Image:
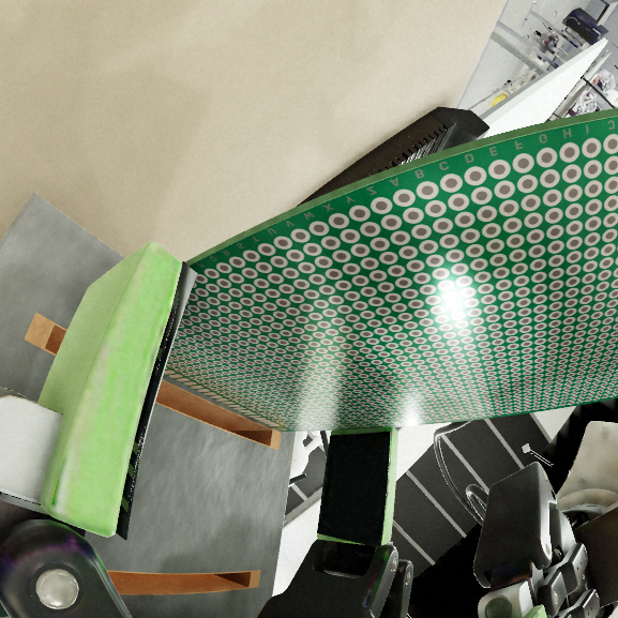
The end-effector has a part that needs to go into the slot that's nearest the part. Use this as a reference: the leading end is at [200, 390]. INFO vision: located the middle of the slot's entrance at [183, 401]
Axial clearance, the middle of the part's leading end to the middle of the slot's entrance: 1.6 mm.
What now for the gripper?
Shift the part 3 mm down in the image and 6 mm toward the camera. Then slide it straight in.
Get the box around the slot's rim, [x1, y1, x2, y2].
[44, 324, 272, 446]
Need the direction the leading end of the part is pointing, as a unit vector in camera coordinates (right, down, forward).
[-0.79, 0.17, 0.59]
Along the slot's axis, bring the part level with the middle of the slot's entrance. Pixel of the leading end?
[197, 390]
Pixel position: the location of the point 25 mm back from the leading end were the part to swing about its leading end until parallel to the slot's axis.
[266, 383]
